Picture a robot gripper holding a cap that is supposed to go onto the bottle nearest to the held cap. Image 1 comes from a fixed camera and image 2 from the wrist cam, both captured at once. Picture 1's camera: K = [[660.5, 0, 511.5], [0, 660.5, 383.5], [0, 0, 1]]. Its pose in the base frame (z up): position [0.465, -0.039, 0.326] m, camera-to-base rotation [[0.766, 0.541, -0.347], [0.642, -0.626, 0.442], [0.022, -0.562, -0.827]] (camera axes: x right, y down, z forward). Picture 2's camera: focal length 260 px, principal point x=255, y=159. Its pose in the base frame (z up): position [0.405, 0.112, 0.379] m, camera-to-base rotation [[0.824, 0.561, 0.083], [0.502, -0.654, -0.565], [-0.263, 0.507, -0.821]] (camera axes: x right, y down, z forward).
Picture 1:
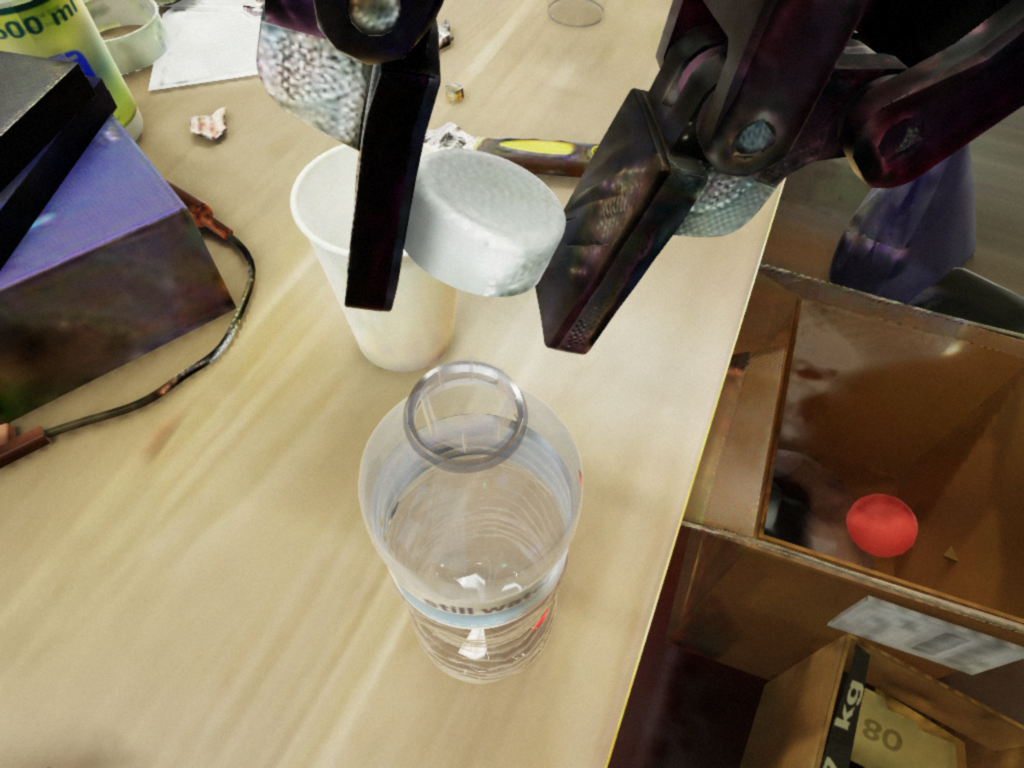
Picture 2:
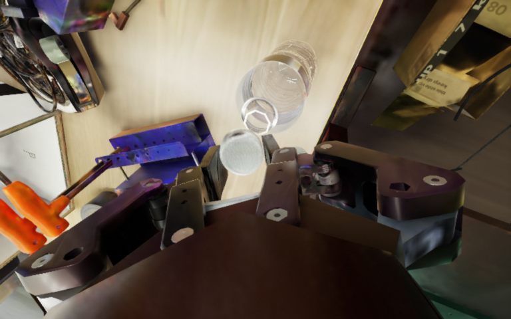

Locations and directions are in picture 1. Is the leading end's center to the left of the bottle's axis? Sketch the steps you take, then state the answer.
Leading end at x=472, y=245, bottle at x=467, y=394
Gap along the axis ≈ 44.1 mm
Pushed straight on, it lands at x=477, y=389
Its miss has a component of 10.3 px right
Scale that way ≈ 4.47 px/mm
Offset = 10.3 / 4.47 = 2.3 mm
Answer: No

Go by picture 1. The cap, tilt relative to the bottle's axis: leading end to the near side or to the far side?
Near side

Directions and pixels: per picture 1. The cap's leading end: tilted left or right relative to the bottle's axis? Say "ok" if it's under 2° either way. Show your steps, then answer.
Leading end at x=472, y=245
10 mm back along its center line: x=489, y=194
If it were straight, that would be at x=470, y=198
The difference has a component of 19.7 px right
At about 6.32 px/mm, that's 19.7 / 6.32 = 3.1 mm
Its tail end leans asin(3.1 / 10) = 18° that way, so its leading end points left
Answer: Left

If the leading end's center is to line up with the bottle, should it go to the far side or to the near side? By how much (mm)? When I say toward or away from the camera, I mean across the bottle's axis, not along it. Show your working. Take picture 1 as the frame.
Picture 1: leading end at x=472, y=245, bottle at x=467, y=394
Picture 2: leading end at x=241, y=148, bottle at x=256, y=123
Let g be the gap along the axis, d the offset away from picture 1's camera, and s the offset to the right in picture 1
s ≈ 2.3 mm
In picture 1 it looks 25.2 mm out along the axis: 0.55 g + 0.84 d - 0.01 s = 25.2
In picture 2 it looks 18.5 mm out along the axis: 0.47 g - 0.64 d - 0.61 s = 18.5
Solving: g = 44.0 mm, d = 1.2 mm
Answer: 1.2 mm to the near side

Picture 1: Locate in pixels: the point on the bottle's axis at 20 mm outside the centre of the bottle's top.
x=464, y=338

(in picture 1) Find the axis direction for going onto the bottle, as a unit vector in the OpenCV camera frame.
[-0.02, 0.56, 0.83]

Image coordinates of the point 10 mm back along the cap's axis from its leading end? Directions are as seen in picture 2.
x=240, y=153

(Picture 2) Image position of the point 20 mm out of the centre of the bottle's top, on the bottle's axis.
x=249, y=134

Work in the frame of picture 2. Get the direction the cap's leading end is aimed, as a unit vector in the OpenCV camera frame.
[-0.02, -0.33, 0.94]

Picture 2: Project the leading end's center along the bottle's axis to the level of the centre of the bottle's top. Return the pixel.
x=259, y=121
